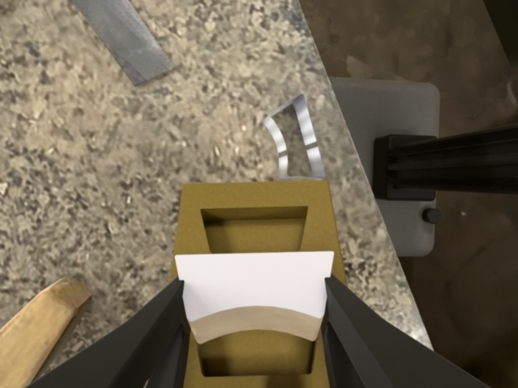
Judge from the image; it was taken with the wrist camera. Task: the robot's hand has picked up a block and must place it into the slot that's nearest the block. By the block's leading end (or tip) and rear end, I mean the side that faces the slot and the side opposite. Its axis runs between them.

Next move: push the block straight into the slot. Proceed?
Yes. It's lined up and straight, so guide it straight in.

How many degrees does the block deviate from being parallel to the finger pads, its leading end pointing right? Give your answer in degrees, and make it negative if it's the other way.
0
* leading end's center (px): (256, 310)
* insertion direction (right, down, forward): [0.01, 0.62, 0.78]
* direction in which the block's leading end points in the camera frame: [0.01, 0.65, 0.76]
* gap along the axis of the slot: 2.8 cm
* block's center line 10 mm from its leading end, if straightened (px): (255, 297)
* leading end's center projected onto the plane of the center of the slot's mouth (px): (257, 337)
